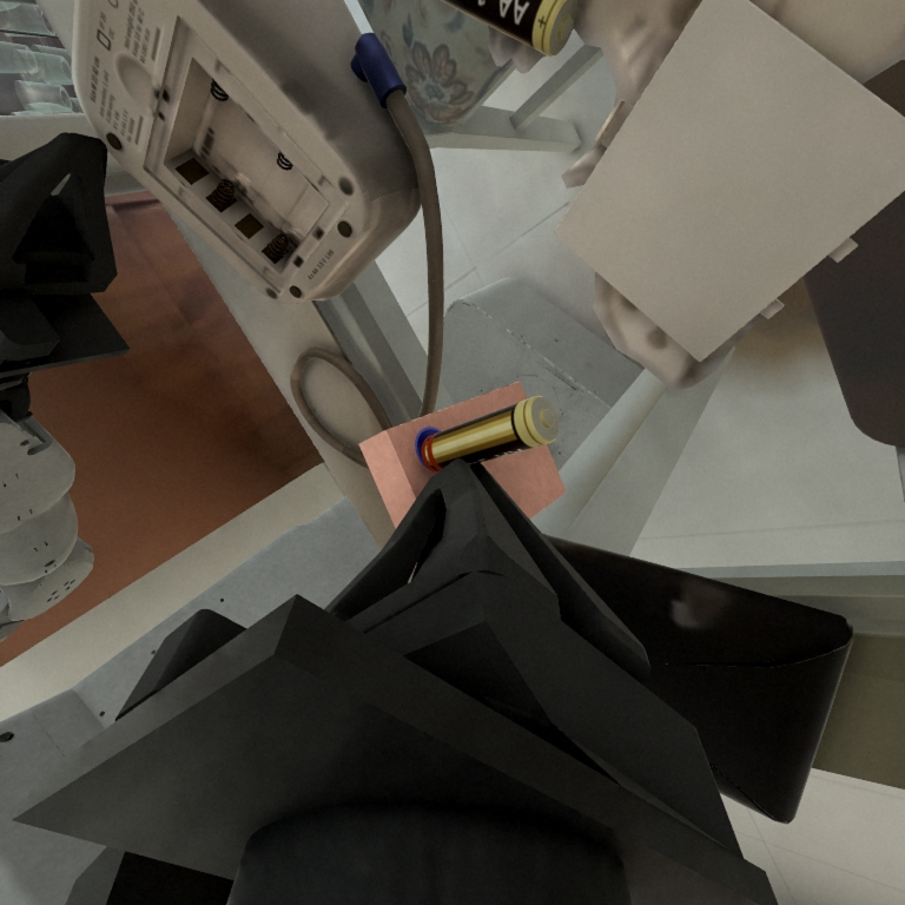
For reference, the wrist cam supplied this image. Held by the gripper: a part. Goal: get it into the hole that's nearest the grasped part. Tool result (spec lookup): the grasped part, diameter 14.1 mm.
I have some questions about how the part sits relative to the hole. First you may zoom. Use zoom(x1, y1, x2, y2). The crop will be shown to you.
zoom(400, 340, 590, 530)
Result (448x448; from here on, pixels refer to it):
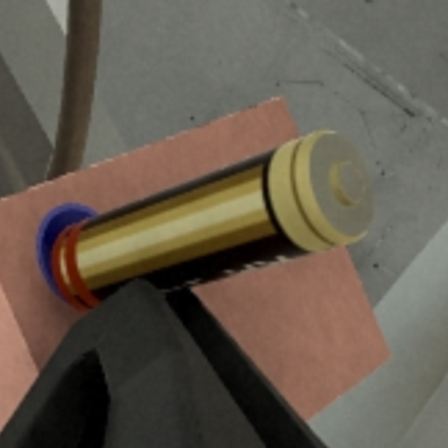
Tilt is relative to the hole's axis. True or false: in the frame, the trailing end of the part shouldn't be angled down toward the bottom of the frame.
True
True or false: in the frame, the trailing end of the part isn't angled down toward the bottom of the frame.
False
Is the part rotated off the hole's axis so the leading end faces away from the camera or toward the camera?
Toward
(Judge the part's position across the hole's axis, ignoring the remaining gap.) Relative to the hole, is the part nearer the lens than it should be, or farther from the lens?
Nearer
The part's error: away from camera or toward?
Toward the camera.
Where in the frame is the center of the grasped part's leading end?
(83, 269)
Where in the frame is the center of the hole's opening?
(81, 255)
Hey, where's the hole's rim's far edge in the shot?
(113, 242)
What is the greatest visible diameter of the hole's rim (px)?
97 px
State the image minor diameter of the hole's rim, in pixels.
73 px
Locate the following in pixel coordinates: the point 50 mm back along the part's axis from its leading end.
(351, 181)
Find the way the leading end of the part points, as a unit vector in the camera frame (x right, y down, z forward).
[-0.67, 0.22, 0.71]
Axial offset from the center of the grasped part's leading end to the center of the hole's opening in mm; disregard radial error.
3 mm
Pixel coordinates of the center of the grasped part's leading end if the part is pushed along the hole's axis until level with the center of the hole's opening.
(71, 274)
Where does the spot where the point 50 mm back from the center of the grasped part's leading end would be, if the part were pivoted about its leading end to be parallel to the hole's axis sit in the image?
(338, 169)
